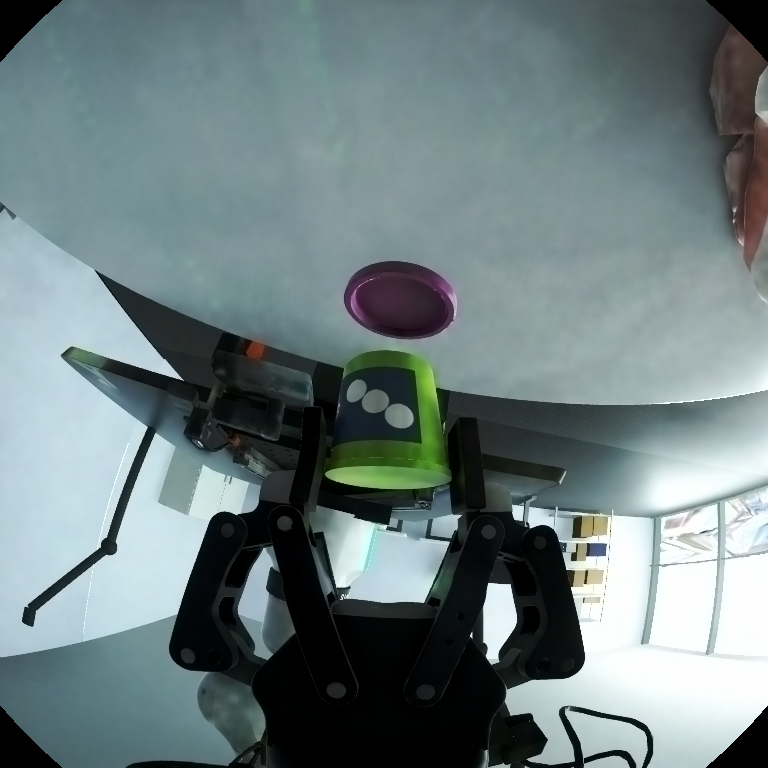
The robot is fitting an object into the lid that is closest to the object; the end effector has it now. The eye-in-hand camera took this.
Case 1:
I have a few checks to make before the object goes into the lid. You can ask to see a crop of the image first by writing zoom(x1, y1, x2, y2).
zoom(290, 220, 600, 530)
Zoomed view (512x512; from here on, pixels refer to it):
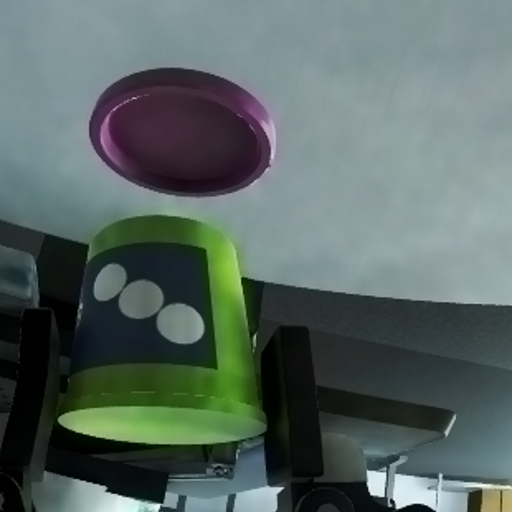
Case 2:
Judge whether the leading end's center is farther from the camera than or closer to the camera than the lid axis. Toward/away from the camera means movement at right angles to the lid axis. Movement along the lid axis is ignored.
farther
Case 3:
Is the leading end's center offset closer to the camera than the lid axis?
no
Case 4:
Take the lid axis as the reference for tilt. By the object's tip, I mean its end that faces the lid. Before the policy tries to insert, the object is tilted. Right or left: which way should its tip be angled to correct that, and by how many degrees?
Right, 8.3 degrees
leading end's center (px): (162, 250)
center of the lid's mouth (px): (179, 148)
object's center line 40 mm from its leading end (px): (155, 402)
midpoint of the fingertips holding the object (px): (166, 323)
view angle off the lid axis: 51.6 degrees
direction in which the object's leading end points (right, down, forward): [0.04, -0.89, 0.45]
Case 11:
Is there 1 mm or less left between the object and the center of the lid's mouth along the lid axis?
no
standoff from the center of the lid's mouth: 26 mm
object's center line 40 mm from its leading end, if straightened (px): (130, 399)
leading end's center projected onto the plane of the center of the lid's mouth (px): (179, 169)
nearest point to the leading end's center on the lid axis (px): (161, 231)
